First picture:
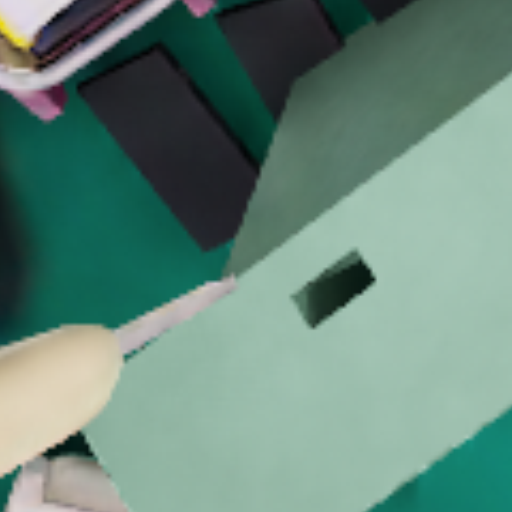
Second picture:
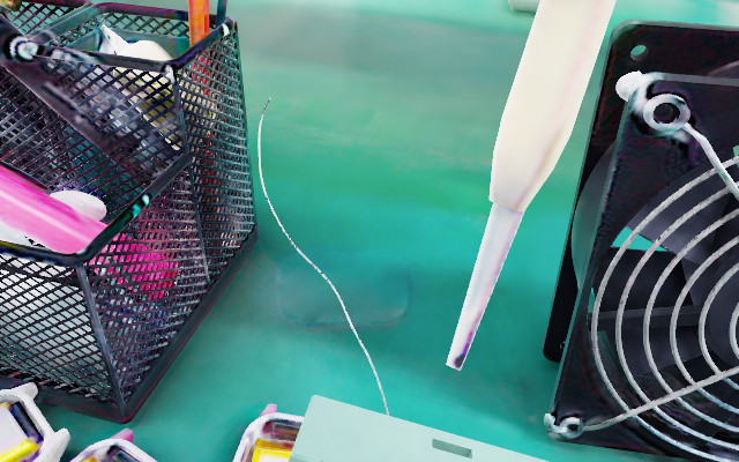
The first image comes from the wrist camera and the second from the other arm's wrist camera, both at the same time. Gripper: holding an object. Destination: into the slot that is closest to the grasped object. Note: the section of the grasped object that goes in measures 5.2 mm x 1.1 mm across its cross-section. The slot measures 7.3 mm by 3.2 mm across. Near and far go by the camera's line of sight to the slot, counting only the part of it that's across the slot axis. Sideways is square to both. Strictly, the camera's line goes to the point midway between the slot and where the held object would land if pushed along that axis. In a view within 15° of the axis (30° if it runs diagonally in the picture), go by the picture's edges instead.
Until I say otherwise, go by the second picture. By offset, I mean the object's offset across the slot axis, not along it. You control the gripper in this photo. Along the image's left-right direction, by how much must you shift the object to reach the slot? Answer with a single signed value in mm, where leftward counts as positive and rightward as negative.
-4 mm

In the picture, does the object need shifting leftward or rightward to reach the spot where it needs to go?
It needs shifting rightward.

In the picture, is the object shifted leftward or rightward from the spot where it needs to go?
It's shifted leftward.

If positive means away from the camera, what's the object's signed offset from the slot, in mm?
+4 mm

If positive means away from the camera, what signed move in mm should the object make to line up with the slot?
-4 mm

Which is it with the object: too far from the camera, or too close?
Too far from the camera, 4 mm.

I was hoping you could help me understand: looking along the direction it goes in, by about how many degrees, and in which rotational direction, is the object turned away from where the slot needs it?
16° clockwise

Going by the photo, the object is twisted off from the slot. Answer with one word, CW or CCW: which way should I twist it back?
CCW
